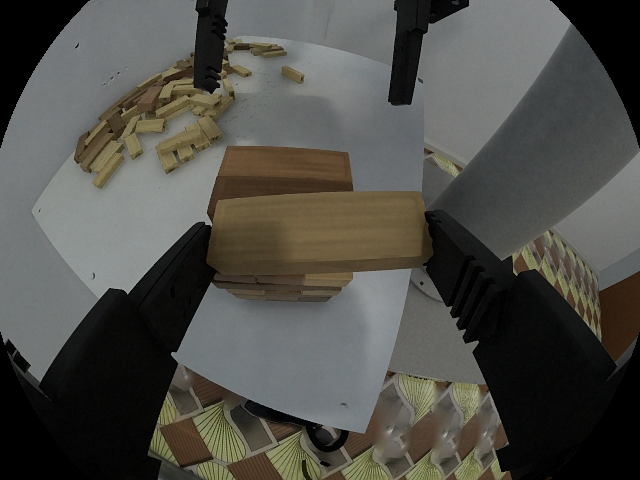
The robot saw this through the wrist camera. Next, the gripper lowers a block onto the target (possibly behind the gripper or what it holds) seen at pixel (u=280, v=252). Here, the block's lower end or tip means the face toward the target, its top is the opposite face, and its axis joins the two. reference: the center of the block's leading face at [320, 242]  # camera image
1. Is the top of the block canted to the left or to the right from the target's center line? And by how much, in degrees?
left, 10°
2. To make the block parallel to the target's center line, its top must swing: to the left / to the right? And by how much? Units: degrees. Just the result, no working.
right, 10°
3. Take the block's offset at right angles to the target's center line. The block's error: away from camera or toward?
Toward the camera.
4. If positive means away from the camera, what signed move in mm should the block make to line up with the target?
+6 mm
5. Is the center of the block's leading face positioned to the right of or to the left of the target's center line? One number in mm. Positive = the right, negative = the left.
14
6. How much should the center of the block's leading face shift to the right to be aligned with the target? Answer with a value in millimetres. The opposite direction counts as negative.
-14
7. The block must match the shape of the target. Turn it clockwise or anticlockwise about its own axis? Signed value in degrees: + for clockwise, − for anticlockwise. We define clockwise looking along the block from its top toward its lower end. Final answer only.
1
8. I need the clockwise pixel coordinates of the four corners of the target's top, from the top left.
[258, 228], [306, 230], [305, 277], [253, 275]
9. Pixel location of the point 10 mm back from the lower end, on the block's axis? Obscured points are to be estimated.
[319, 228]
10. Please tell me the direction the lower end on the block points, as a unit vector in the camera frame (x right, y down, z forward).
[0.04, 0.41, 0.91]
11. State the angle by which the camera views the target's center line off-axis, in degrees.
23°
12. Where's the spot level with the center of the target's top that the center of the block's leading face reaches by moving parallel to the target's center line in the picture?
[311, 268]
